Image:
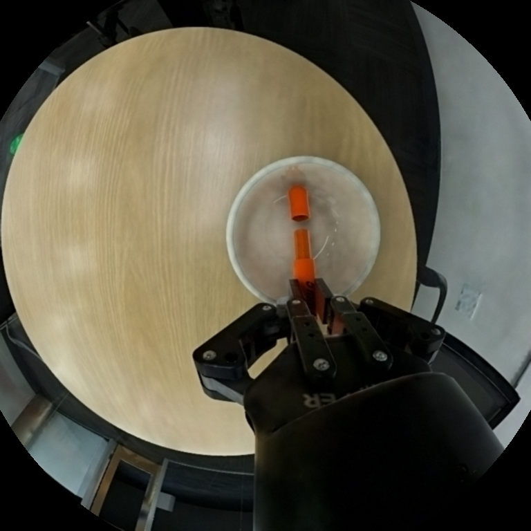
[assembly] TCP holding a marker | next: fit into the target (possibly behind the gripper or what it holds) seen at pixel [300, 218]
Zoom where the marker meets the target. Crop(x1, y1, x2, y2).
crop(240, 200, 340, 300)
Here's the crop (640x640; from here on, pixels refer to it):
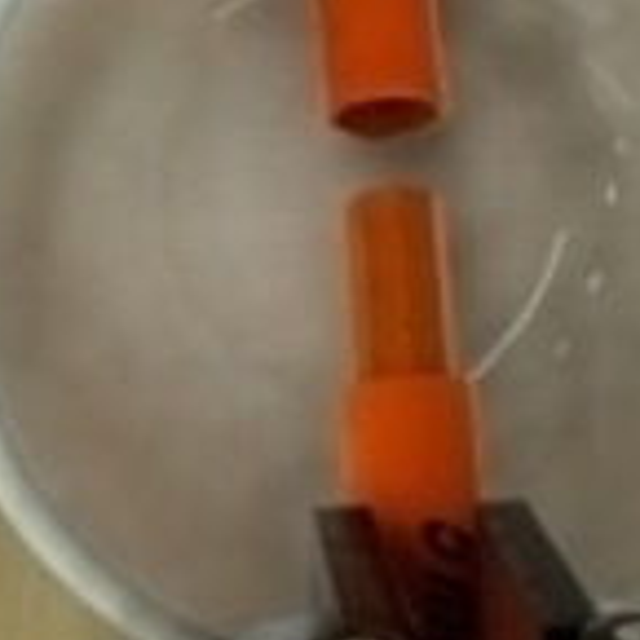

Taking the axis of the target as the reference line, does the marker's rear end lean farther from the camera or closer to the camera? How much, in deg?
5 degrees closer

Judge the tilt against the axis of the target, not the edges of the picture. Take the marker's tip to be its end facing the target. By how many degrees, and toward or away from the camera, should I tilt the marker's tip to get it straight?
5 degrees, toward the camera.
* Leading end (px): [393, 204]
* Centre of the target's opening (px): [386, 117]
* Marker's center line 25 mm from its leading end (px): [407, 378]
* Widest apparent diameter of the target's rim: 104 px
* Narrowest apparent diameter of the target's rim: 38 px
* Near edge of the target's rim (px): [384, 97]
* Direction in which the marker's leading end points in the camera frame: [-0.02, -0.97, 0.24]
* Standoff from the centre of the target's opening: 13 mm
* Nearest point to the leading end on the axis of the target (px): [395, 203]
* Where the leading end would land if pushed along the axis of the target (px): [384, 118]
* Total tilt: 5 degrees
